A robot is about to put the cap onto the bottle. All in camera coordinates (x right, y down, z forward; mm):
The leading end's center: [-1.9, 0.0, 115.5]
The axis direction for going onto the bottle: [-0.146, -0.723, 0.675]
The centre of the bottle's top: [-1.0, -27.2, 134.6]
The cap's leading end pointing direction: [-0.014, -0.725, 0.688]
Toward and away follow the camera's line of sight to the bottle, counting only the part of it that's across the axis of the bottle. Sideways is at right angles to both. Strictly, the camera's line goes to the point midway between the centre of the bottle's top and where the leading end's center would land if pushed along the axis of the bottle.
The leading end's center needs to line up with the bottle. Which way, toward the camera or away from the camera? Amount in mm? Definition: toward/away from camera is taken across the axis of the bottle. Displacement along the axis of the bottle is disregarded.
toward, 3.7 mm

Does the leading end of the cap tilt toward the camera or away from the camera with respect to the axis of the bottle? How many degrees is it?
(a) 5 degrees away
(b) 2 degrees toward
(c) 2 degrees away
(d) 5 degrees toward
c

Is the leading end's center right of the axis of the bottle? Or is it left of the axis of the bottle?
left

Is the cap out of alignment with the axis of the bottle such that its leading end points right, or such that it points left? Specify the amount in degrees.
right, 7 degrees
